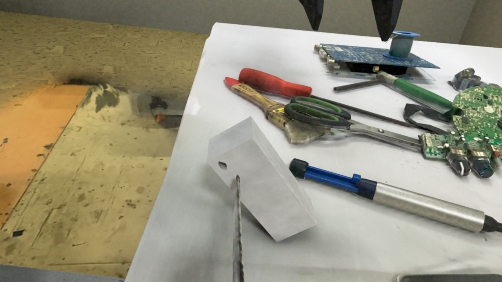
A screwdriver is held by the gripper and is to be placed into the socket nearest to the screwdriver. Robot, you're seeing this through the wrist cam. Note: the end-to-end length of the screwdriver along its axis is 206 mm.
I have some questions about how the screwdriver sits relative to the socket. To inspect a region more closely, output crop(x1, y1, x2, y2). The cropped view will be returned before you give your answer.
crop(190, 150, 290, 250)
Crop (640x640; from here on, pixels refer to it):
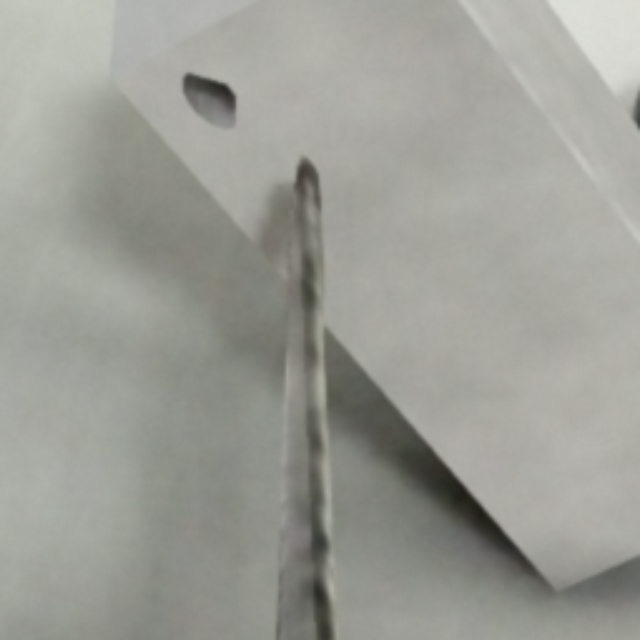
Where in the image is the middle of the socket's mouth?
(212, 99)
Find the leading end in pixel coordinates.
(307, 163)
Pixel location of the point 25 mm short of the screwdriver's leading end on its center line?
(307, 340)
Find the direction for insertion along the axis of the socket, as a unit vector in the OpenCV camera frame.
[-0.05, -0.55, 0.83]
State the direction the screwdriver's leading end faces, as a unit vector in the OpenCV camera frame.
[-0.03, -0.51, 0.86]
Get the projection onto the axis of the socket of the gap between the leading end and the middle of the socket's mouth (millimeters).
10.2 mm
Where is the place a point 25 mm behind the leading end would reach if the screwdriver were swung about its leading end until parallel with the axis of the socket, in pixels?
(313, 350)
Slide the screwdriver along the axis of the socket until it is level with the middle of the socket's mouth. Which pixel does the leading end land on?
(305, 97)
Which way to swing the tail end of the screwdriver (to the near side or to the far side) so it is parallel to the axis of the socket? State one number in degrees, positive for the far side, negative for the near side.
3
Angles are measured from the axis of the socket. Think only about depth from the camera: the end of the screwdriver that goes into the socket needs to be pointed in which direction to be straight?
Toward the camera
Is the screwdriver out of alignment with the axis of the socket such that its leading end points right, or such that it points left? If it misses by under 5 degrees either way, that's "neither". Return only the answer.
neither
